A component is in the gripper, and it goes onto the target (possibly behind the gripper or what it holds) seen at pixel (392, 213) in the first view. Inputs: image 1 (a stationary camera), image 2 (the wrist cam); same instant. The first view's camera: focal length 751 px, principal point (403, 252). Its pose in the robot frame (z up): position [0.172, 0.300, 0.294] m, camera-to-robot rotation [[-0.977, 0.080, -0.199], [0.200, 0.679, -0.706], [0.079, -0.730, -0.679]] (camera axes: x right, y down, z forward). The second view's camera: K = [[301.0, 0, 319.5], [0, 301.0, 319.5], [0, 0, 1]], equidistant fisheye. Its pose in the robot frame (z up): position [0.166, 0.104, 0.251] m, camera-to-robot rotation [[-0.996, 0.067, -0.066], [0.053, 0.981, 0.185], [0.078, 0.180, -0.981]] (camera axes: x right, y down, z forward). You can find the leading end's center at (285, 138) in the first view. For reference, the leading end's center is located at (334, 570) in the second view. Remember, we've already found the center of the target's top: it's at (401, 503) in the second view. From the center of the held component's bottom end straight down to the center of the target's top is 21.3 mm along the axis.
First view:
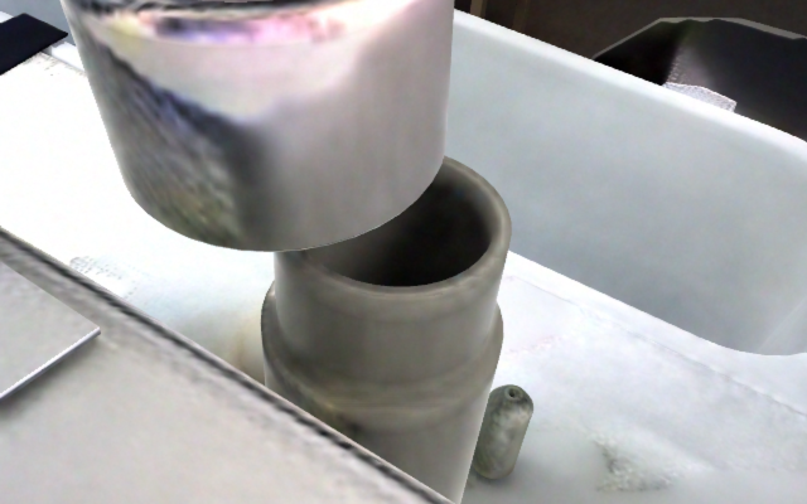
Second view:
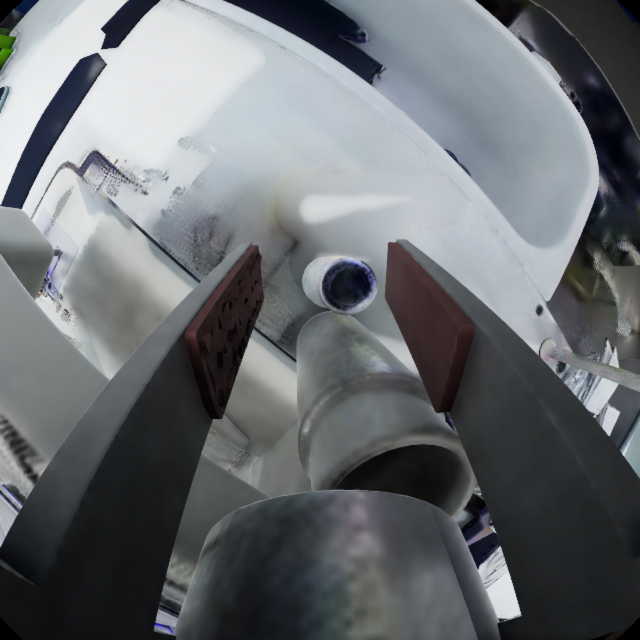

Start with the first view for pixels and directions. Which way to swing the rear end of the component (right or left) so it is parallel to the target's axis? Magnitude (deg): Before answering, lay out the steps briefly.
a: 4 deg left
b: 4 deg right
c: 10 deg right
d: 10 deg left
Leading end at (285, 138)
20 mm back along its center line: (274, 49)
If it were straight, that would be at (282, 46)
The difference has a component of 8.3 px left
At about 5.62 px/mm, that's 8.3 / 5.62 = 1.5 mm
Its rear end leans asin(1.5 / 20) = 4° that way, so its leading end points right
Answer: b

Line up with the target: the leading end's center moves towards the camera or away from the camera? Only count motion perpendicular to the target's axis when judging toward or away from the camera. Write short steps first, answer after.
The first view: leading end at (285, 138), target at (392, 213)
The second view: leading end at (334, 570), target at (401, 503)
Let g be the gap along the axis, d the offset away from the first view's camera, and s the offset to the right in the first view
s ≈ -22.8 mm
In the first view it looks 12.8 mm out along the axis: 0.77 g + 0.64 d + 0.06 s = 12.8
In the second view it looks 10.9 mm out along the axis: 0.76 g - 0.56 d + 0.32 s = 10.9
Solving: g = 21.3 mm, d = -3.5 mm
Answer: Away

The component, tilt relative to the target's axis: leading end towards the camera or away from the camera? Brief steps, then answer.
If it were straight, the component would be seen about 55° from end-on
It's seen about 53° from end-on
Its rear end leans 55 - 53 = 2° towards the camera, so its leading end points away from the camera
Answer: Away
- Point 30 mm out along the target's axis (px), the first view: (402, 96)
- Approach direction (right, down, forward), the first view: [-0.08, 0.73, 0.68]
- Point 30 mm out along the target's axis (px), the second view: (434, 580)
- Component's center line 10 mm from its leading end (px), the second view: (335, 604)
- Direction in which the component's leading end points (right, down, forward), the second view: [0.00, -0.22, 0.97]
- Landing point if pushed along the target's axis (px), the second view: (326, 514)
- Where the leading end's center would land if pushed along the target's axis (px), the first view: (288, 219)
